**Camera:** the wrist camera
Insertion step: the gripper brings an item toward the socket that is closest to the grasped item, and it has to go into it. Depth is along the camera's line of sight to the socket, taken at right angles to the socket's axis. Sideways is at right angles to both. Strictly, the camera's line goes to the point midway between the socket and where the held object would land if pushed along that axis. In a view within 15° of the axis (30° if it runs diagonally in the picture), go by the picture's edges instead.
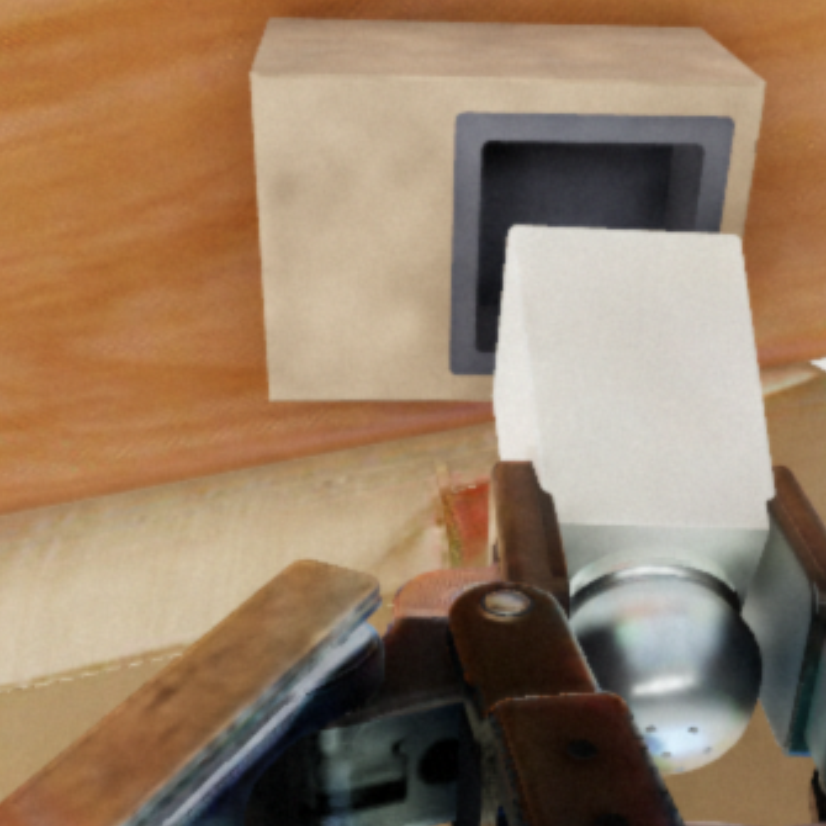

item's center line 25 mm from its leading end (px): (623, 430)
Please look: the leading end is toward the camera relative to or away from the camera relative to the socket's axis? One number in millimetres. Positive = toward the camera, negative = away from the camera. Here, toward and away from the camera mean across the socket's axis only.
-6.9
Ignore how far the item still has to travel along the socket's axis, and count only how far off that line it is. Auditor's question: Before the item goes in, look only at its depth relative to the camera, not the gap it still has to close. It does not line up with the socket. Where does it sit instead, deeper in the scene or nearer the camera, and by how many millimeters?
Deeper in the scene, 6.9 mm
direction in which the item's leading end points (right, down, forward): [-0.02, -0.76, 0.65]
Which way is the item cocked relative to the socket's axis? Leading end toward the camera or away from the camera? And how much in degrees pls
14.2° toward
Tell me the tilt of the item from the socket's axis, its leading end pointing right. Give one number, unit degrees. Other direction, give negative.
10.0
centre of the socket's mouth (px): (585, 252)
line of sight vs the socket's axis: 21.1°
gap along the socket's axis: 13.3 mm
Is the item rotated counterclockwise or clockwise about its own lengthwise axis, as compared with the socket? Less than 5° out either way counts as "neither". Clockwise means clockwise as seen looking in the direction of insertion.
neither
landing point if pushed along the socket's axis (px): (596, 290)
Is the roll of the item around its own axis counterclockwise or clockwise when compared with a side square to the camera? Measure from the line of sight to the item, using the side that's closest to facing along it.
clockwise
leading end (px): (609, 320)
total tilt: 17.3°
